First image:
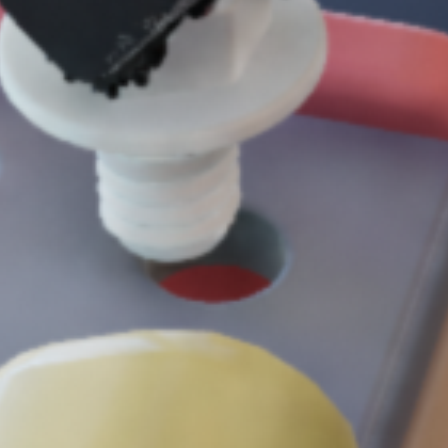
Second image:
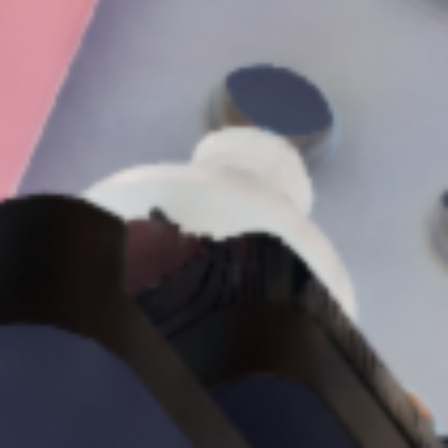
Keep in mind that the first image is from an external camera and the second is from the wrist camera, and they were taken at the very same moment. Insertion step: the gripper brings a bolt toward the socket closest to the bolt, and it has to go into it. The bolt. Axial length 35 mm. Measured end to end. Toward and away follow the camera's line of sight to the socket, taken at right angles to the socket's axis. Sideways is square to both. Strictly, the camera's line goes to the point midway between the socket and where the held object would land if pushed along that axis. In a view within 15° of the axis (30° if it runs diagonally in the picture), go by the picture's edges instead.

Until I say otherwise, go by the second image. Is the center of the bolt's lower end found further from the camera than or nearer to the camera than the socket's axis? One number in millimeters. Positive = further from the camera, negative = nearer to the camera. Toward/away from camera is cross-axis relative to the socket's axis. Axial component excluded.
4.6
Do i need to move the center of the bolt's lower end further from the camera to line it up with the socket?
No
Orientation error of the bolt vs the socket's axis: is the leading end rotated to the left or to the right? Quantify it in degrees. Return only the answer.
1° right
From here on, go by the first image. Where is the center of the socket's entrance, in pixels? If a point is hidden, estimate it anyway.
(214,251)
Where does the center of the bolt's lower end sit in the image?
(171,221)
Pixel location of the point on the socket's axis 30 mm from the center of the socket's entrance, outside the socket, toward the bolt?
(207,33)
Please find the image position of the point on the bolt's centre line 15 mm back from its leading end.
(165,113)
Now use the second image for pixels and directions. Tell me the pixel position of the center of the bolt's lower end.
(252,168)
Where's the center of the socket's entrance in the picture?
(270,122)
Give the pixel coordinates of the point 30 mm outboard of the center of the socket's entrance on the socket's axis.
(203,278)
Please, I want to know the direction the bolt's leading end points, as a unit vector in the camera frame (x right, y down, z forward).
[0.20, -0.39, 0.90]
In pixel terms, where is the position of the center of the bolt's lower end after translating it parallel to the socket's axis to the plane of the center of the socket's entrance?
(259,151)
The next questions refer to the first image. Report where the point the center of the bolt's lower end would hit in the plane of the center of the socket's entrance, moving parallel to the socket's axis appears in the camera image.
(173,246)
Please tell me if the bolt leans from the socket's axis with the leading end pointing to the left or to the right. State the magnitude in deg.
1° right
